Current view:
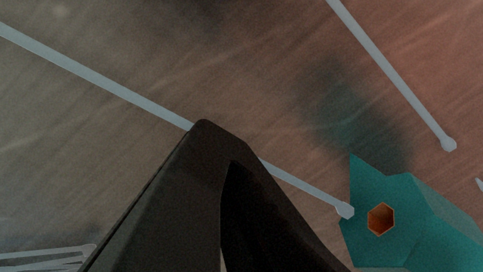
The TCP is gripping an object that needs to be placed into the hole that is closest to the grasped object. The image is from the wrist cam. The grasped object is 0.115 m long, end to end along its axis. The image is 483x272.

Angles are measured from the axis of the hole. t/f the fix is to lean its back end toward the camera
false
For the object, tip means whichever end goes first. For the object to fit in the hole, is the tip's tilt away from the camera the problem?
Yes
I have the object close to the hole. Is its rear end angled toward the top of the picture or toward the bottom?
Bottom
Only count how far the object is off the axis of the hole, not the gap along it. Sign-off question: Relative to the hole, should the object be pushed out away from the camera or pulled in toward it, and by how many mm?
In toward the camera, 7.6 mm
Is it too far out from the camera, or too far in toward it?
Too far out from the camera, 7.6 mm.
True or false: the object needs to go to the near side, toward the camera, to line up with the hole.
True
